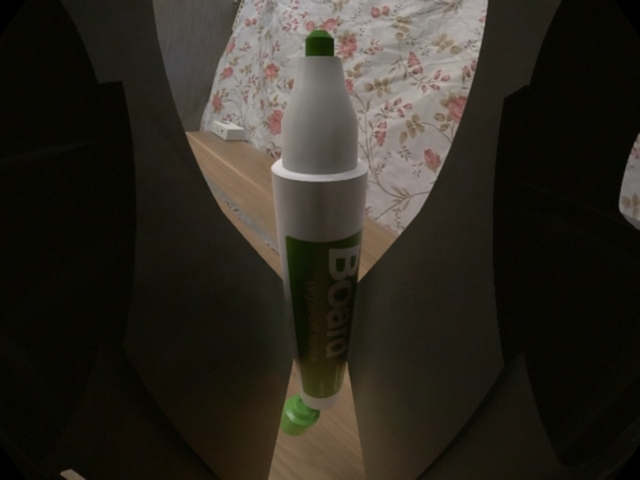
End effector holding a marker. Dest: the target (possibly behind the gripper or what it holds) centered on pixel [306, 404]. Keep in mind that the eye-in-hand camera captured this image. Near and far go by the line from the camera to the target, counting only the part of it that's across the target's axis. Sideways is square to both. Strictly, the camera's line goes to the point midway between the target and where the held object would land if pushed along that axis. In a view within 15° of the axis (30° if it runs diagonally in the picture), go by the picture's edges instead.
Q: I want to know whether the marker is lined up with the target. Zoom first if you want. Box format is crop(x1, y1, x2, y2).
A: crop(270, 330, 380, 440)
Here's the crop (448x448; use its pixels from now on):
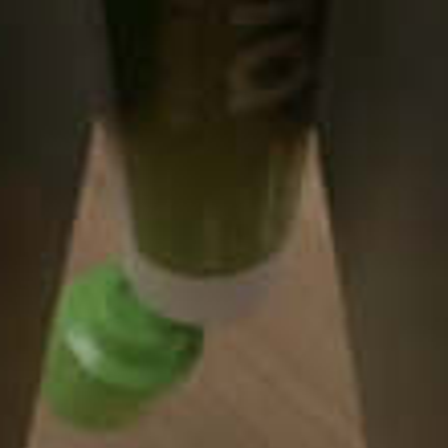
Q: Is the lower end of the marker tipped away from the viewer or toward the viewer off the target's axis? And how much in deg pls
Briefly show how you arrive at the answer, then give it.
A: Lower end at [206, 254]
30 mm back along its center line: [206, 110]
If it were straight, that would be at [304, 113]
The difference has a component of 41.4 px toward the viewer
At about 9.67 px/mm, that's 41.4 / 9.67 = 4.3 mm
Its upper end leans asin(4.3 / 30) = 8° that way, so its lower end points away from the viewer
Answer: Away, 8°
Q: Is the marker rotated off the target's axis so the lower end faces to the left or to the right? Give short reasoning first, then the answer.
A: Lower end at [206, 254]
30 mm back along its center line: [206, 110]
If it were straight, that would be at [304, 113]
The difference has a component of 83.3 px to the left
At about 12.06 px/mm, that's 83.3 / 12.06 = 6.9 mm
Its upper end leans asin(6.9 / 30) = 13° that way, so its lower end points to the right
Answer: Right
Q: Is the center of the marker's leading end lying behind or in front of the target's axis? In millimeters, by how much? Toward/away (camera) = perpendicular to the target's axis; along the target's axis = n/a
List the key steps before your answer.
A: Lower end at [206, 254], target at [148, 303]
Gap along the axis ≈ 7.9 mm
Pushed straight on, it lands at [187, 281]
Its miss has a component of 39.5 px away from the viewer
Scale that way ≈ 8.0 px/mm
Offset = 39.5 / 8.0 = 4.9 mm
Answer: Behind, 4.9 mm
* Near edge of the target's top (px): [122, 339]
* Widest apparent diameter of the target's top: 99 px
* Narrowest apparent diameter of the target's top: 85 px
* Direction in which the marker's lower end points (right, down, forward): [0.00, 0.84, 0.54]
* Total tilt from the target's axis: 16°
